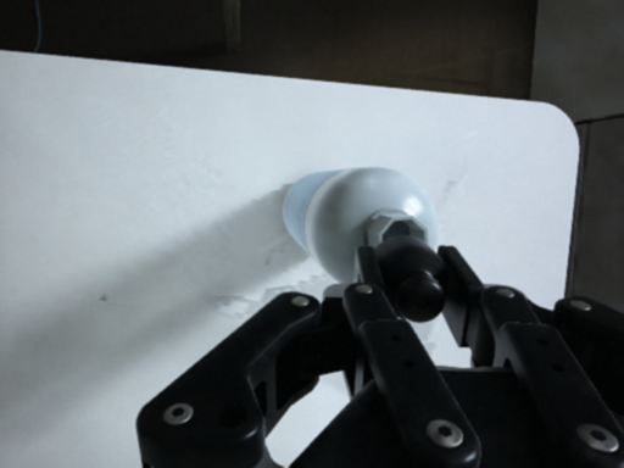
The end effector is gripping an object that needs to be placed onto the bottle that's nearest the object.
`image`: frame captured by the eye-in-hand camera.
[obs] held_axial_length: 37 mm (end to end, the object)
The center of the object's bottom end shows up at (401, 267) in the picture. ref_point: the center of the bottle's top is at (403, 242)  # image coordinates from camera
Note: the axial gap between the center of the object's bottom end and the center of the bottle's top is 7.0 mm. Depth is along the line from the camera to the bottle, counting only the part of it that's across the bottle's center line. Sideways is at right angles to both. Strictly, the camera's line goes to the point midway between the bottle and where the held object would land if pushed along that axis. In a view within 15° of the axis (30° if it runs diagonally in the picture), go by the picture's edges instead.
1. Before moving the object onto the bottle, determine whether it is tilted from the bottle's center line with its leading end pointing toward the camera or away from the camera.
Away
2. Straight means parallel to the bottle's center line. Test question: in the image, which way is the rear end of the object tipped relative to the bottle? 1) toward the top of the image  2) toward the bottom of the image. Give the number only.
2
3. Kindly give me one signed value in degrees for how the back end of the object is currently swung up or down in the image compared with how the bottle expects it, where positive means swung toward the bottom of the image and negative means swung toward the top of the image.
+10°
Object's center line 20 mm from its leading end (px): (411, 284)
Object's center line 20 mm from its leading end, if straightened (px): (422, 278)
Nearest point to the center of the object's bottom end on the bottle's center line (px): (410, 244)
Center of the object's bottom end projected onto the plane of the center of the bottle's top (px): (395, 264)
